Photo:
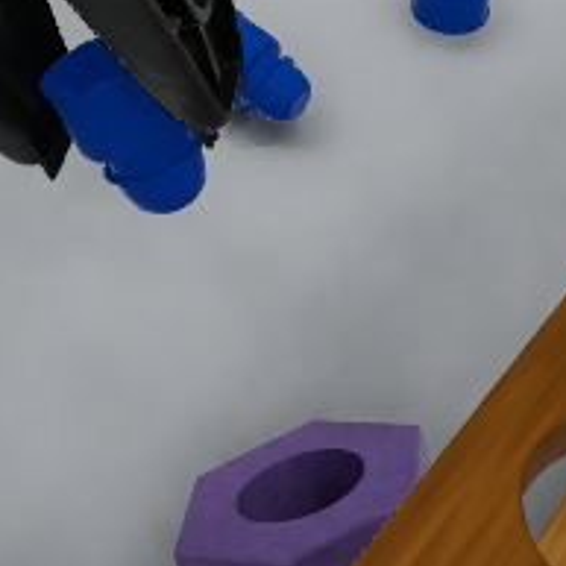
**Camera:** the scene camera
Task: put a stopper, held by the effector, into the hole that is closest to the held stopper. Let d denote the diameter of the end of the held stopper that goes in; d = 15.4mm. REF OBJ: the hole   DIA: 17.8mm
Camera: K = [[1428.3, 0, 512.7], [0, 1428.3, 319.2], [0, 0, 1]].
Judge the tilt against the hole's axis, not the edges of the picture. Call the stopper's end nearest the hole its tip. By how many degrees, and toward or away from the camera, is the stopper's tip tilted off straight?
11 degrees, away from the camera.
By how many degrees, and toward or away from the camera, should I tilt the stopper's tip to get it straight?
11 degrees, toward the camera.
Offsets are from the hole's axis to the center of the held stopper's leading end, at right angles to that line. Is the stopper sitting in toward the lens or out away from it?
out
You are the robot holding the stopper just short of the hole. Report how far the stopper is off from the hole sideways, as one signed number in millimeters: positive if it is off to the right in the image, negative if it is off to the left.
-3 mm
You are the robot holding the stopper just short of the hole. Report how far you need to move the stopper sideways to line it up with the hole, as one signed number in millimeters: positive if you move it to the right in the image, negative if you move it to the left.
+3 mm
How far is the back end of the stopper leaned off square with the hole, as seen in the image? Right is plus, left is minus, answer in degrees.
-6°
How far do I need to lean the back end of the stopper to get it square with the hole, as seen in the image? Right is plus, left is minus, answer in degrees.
6°
